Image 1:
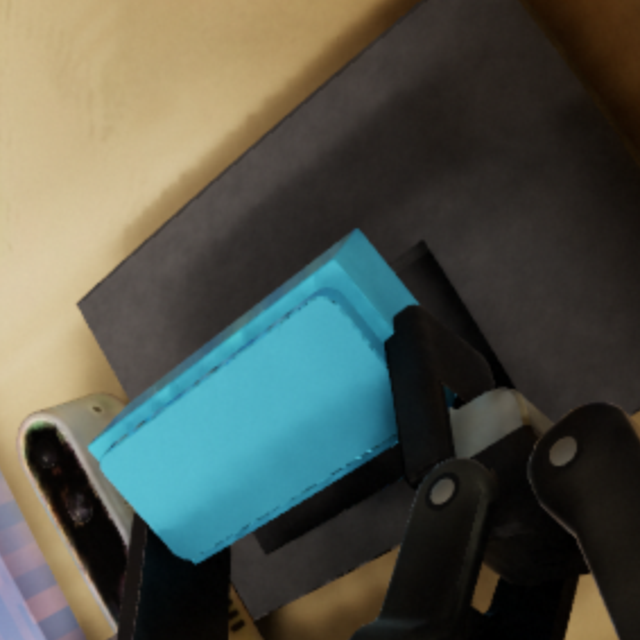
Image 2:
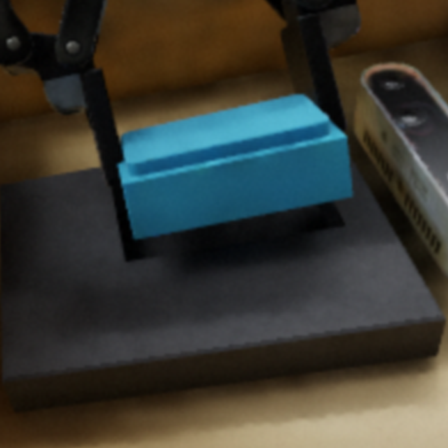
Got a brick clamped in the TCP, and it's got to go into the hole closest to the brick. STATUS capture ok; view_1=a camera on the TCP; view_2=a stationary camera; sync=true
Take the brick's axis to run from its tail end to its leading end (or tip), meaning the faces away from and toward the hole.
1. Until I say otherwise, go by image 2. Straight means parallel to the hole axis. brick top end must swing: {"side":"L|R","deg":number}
{"side":"R","deg":6}
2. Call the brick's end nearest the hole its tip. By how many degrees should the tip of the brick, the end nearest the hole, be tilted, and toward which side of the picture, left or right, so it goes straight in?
6° to the left
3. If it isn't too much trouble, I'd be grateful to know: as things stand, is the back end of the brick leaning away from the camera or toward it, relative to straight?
Away
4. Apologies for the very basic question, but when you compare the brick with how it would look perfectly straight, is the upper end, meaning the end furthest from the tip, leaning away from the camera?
Yes
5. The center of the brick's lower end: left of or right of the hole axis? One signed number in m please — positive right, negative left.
0.0032
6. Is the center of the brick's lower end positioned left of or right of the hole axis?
right
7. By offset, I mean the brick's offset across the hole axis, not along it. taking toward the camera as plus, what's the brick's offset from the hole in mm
+8.3 mm
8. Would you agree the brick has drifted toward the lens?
Yes
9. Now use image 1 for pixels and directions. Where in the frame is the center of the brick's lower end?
(285, 385)
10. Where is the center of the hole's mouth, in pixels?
(340, 409)
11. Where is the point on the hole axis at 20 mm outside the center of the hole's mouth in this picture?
(292, 429)
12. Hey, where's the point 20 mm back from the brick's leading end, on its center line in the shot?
(253, 432)
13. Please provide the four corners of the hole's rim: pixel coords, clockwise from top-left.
(184, 413), (422, 238), (525, 404), (265, 555)
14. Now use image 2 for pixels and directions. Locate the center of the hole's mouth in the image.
(219, 204)
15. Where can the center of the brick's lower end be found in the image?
(229, 196)
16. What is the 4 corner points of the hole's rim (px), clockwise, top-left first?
(110, 185), (306, 150), (346, 226), (125, 262)
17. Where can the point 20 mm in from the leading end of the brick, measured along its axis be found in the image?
(219, 138)
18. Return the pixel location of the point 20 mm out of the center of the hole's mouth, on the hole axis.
(216, 160)
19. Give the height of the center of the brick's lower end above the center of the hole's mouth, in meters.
0.0117 m
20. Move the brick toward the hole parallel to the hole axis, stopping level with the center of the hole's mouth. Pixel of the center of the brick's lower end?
(230, 222)
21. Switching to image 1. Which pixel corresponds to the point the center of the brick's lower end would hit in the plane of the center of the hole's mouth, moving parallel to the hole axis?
(313, 376)
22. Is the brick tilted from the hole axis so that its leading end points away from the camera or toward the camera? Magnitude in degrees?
away, 6°
